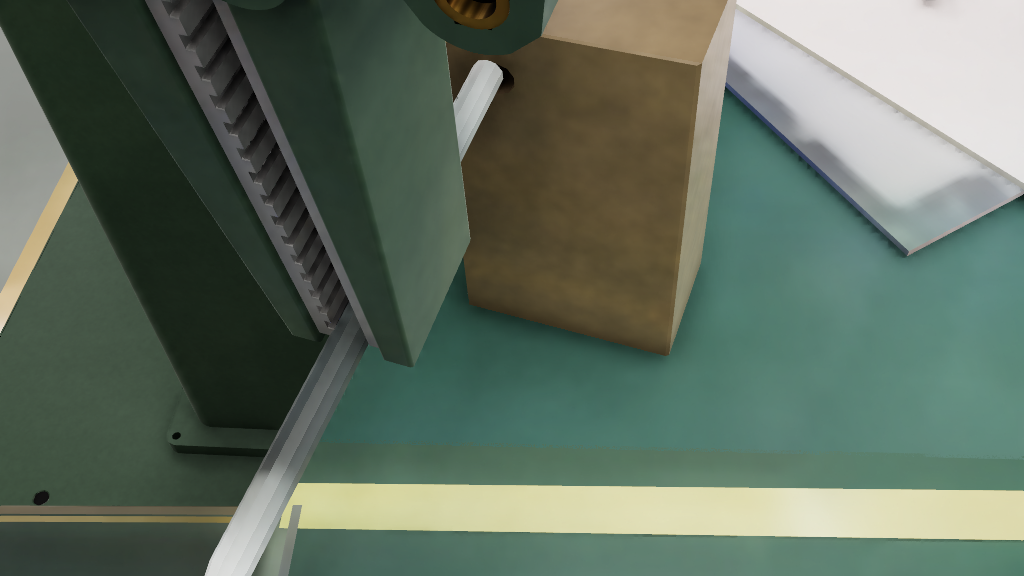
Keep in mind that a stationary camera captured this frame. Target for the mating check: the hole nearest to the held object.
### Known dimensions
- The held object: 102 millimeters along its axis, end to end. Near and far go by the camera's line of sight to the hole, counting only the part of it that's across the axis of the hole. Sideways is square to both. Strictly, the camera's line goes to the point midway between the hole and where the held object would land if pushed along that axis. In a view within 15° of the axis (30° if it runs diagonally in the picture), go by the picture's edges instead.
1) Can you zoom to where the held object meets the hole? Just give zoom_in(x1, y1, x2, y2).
zoom_in(420, 0, 590, 170)
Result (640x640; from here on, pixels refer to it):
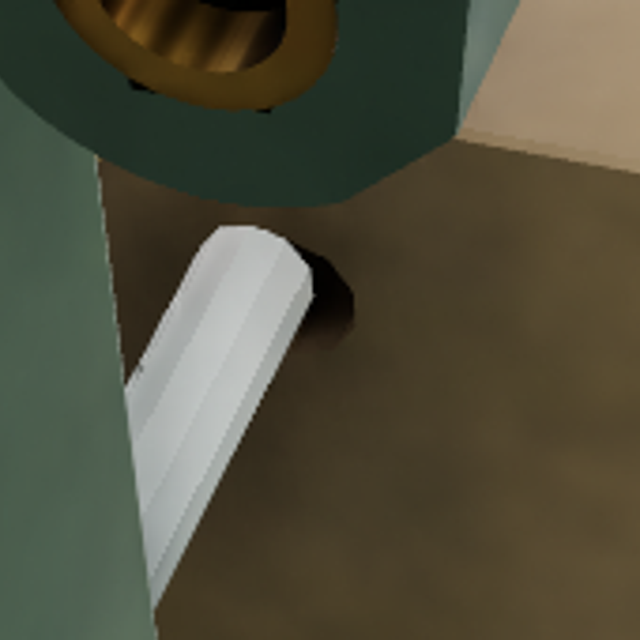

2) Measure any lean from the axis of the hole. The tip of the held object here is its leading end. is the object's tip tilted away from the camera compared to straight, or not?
no

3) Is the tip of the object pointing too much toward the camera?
Yes

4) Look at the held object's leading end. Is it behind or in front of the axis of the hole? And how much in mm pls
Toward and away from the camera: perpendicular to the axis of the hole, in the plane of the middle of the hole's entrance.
in front, 3.7 mm

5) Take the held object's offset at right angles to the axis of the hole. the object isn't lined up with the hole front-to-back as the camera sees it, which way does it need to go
back, away from the camera

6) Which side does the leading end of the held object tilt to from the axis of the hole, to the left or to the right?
left

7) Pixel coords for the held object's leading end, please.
(265, 256)

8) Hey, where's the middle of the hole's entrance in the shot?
(291, 297)

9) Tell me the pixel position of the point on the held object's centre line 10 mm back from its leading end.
(185, 410)

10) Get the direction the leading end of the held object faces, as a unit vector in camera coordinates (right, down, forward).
[0.34, -0.79, 0.51]

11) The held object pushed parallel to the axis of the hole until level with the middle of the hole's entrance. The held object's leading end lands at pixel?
(285, 222)

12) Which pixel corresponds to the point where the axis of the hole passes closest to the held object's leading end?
(271, 330)

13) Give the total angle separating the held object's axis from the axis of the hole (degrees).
6 degrees
